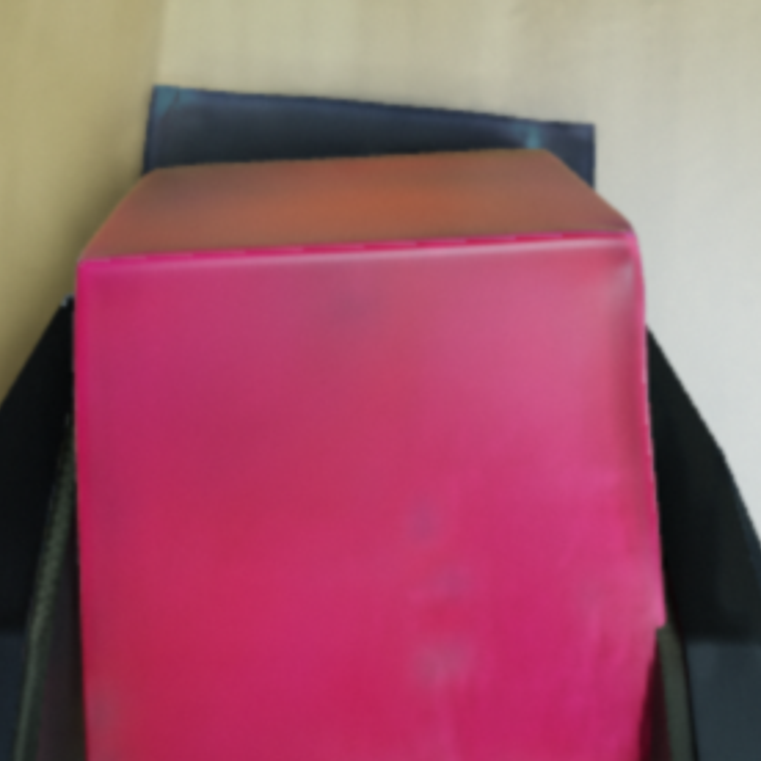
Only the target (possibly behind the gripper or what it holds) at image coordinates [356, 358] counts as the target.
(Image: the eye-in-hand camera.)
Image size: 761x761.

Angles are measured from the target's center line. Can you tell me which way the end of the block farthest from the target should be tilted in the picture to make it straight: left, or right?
Left
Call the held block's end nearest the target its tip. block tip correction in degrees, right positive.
2.4
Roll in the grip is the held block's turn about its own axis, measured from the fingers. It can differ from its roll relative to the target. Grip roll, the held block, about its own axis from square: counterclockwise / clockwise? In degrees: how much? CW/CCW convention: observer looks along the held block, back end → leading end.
5.8° counterclockwise
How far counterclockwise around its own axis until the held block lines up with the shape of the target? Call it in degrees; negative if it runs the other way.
-6.0
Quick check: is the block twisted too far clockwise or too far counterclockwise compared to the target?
counterclockwise
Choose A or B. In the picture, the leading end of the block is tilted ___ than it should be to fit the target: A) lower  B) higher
B
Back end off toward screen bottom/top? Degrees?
Toward screen bottom, 14.1°
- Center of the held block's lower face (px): (359, 360)
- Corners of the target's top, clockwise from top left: (147, 83), (598, 109), (591, 668), (84, 639)
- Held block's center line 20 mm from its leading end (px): (367, 430)
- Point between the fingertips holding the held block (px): (382, 309)
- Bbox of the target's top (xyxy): [84, 83, 598, 668]
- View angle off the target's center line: 1.7°
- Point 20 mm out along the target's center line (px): (354, 365)
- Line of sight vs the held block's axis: 15.8°
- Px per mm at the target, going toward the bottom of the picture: 10.2
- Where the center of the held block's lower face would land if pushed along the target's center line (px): (360, 358)
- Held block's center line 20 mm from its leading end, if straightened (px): (357, 367)
